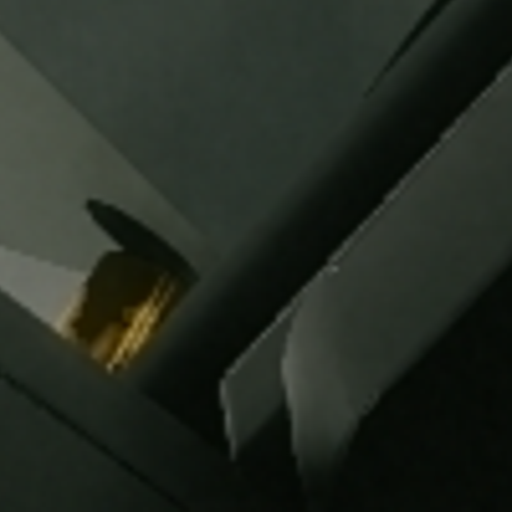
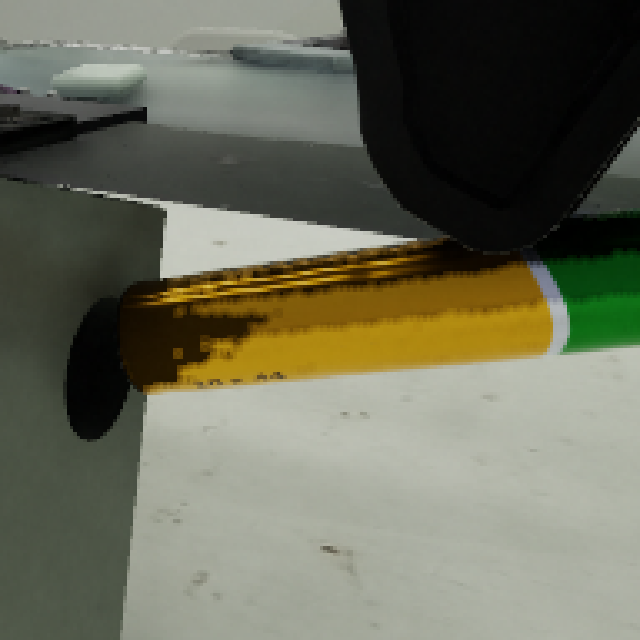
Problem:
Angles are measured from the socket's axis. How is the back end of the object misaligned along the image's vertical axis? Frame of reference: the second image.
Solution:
Tilted up
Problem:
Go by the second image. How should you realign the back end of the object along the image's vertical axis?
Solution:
Tilt it down
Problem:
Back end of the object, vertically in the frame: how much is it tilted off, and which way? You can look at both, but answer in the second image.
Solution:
14°, up
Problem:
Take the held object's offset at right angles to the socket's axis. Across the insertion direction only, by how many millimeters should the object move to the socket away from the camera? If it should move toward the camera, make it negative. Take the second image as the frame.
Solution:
-1 mm
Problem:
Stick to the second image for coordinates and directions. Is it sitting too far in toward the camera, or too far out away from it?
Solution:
Too far out away from it
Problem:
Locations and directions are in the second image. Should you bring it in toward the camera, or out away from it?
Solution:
In toward the camera
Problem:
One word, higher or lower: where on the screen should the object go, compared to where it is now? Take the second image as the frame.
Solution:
lower
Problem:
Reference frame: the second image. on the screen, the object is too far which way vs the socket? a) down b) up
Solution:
b
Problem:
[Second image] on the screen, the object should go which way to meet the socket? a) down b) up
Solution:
a
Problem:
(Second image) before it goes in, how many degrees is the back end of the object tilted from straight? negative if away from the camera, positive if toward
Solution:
+4°
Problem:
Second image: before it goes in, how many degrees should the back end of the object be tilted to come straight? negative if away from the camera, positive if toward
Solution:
-4°
